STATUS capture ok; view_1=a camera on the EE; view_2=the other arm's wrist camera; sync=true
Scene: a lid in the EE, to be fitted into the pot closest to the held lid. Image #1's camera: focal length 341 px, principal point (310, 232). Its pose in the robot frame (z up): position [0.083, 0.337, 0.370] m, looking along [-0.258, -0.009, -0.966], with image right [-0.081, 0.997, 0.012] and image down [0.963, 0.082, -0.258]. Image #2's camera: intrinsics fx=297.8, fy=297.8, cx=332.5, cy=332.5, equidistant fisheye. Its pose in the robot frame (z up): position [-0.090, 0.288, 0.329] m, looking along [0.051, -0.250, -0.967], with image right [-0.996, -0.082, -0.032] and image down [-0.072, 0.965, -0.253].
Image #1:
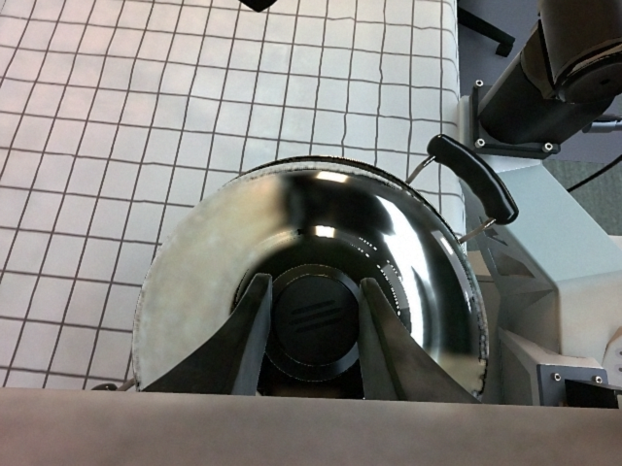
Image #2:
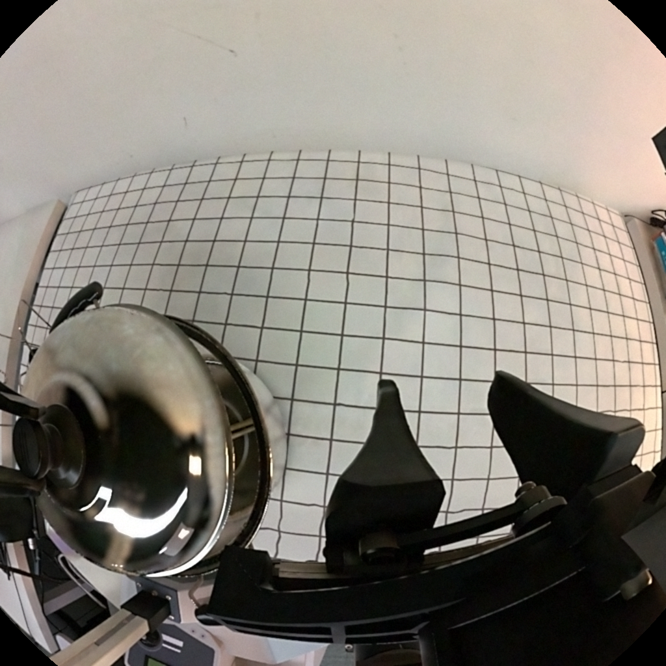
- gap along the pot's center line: 25.3 mm
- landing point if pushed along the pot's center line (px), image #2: (126, 441)
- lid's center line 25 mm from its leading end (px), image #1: (312, 320)
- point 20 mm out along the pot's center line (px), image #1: (319, 299)
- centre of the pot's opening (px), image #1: (318, 301)
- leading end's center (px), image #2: (105, 443)
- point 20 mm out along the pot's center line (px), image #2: (122, 452)
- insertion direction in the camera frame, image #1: [-0.01, 0.26, 0.97]
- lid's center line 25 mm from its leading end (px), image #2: (83, 444)
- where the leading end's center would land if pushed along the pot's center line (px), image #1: (311, 321)
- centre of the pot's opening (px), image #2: (138, 450)
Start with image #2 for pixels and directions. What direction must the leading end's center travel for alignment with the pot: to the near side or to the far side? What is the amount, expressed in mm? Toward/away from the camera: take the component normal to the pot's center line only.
12.2 mm to the near side
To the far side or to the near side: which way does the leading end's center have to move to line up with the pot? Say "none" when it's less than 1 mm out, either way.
near side
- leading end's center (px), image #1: (311, 321)
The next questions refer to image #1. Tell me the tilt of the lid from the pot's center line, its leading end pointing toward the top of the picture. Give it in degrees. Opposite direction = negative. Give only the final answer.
-1.2
